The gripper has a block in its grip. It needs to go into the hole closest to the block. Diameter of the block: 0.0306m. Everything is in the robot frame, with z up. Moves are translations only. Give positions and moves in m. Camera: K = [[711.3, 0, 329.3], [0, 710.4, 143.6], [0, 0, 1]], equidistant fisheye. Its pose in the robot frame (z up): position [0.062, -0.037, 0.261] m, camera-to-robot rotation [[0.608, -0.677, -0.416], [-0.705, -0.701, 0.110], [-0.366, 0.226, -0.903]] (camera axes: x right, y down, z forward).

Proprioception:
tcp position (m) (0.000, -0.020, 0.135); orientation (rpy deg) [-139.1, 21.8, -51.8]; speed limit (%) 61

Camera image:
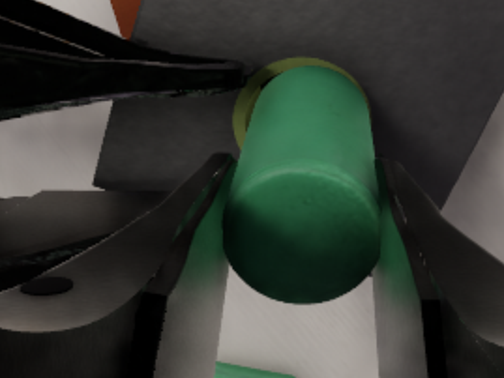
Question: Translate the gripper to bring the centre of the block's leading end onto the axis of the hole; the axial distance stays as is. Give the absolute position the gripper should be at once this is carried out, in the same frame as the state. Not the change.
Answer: (-0.004, -0.020, 0.135)
